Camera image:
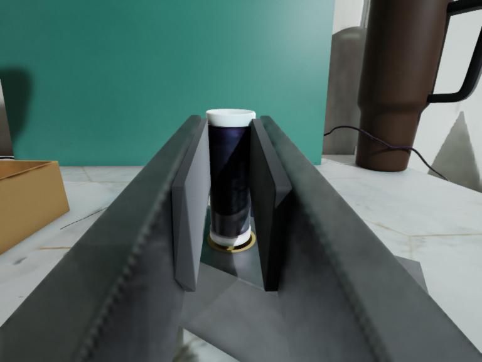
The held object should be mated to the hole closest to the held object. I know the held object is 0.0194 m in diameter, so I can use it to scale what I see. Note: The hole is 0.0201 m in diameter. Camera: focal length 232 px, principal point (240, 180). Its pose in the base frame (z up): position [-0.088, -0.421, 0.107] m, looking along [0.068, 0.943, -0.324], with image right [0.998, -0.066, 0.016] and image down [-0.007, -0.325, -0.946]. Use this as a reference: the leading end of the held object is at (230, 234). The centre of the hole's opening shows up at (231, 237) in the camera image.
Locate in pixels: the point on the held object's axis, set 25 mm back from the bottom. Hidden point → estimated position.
(230, 187)
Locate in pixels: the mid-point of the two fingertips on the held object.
(230, 153)
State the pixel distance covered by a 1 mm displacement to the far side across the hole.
1.1
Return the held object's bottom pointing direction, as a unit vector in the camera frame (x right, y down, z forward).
[-0.02, 0.92, 0.39]
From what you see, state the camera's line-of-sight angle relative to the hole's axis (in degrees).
57
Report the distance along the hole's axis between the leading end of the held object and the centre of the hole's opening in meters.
0.0020 m
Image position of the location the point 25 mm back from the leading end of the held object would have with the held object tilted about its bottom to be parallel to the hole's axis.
(230, 185)
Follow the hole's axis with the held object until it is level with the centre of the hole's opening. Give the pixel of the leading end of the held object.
(230, 237)
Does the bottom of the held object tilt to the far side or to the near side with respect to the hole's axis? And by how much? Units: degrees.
4° to the far side
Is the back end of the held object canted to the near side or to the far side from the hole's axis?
Near side
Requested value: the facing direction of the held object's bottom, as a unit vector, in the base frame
[0.00, 0.07, -1.00]
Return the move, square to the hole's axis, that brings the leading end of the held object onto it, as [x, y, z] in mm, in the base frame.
[0.5, 0.1, 0.0]
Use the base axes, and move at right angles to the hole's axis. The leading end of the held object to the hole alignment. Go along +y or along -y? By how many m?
0.0001 m +y
